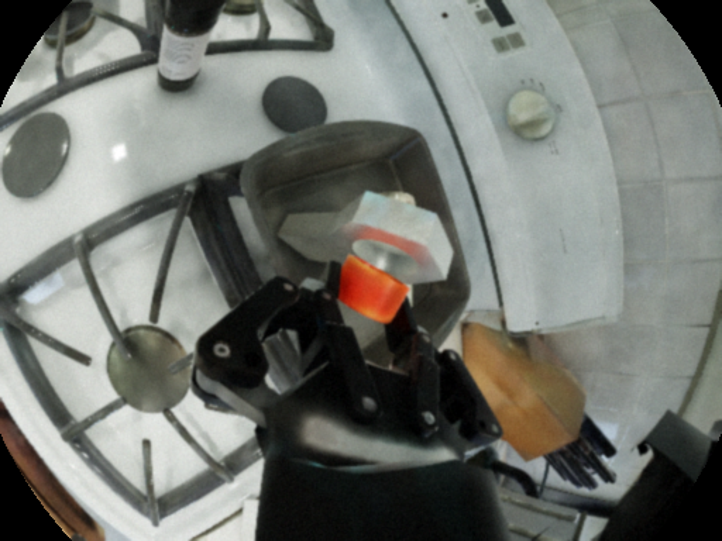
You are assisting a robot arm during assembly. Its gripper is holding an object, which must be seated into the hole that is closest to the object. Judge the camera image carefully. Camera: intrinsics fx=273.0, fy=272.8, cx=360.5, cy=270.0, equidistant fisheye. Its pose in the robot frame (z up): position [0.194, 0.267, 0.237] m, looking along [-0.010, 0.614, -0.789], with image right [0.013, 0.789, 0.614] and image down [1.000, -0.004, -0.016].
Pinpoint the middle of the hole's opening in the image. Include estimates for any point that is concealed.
[385, 258]
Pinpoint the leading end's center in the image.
[379, 270]
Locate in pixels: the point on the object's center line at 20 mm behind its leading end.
[363, 299]
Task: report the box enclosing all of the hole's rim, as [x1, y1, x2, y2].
[352, 239, 418, 274]
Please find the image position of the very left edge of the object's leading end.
[349, 253]
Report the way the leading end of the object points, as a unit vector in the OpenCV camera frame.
[0.49, -0.87, -0.07]
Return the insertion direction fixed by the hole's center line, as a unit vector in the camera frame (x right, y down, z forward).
[0.36, -0.88, 0.30]
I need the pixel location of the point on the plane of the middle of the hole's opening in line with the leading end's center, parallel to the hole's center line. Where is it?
[384, 258]
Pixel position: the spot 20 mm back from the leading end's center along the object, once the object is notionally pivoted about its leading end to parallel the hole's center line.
[368, 300]
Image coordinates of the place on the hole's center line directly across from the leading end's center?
[380, 271]
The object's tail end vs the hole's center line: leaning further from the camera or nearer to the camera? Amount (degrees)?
further, 21.3°
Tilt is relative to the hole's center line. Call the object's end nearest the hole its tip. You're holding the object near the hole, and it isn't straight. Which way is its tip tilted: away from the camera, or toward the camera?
toward
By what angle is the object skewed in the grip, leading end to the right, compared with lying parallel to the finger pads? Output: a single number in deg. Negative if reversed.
1.4
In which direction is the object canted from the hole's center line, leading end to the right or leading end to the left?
right
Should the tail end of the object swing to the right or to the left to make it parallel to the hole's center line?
right
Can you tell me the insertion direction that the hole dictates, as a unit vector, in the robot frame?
[-0.88, 0.48, 0.00]
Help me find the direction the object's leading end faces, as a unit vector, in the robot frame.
[-0.86, 0.34, 0.37]
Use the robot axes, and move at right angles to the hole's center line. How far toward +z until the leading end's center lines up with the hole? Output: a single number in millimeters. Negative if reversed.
-0.3
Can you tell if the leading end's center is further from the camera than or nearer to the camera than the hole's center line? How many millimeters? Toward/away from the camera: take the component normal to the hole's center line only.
Hard to tell from this view: probably between 3.0 mm nearer and 8.0 mm further. A closer look or another angle would help.
